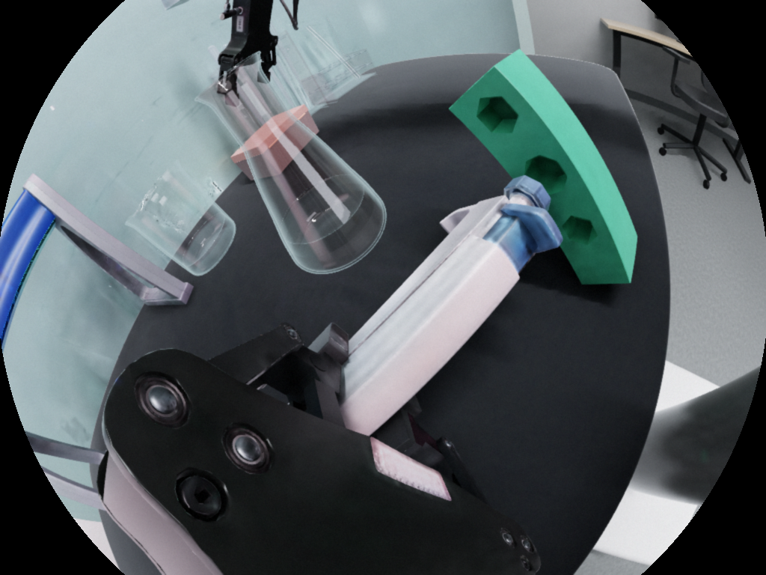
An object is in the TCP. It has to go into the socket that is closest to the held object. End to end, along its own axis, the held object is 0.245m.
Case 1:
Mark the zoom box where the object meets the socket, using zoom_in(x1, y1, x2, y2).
zoom_in(390, 120, 600, 330)
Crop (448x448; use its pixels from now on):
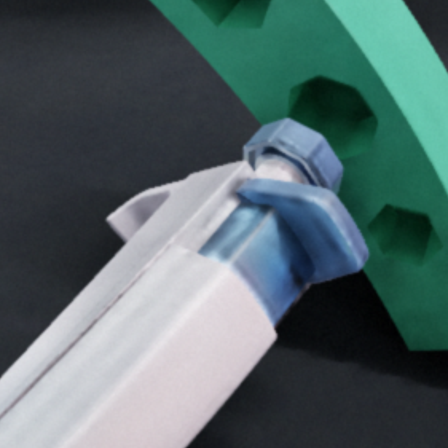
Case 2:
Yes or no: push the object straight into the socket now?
No. Swing the object's rear end 9 deg right and 8 deg toward the camera, pivoting on its leading end. Shift the object 1.9 mm right and 0.6 mm away from the camera. Then push it straight in.
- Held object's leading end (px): (302, 157)
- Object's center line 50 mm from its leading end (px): (134, 357)
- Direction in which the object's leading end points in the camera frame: [0.69, -0.73, 0.03]
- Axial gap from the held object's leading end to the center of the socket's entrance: 15.6 mm
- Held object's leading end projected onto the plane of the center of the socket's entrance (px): (324, 112)
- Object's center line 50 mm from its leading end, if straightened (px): (181, 374)
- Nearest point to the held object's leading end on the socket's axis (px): (310, 164)
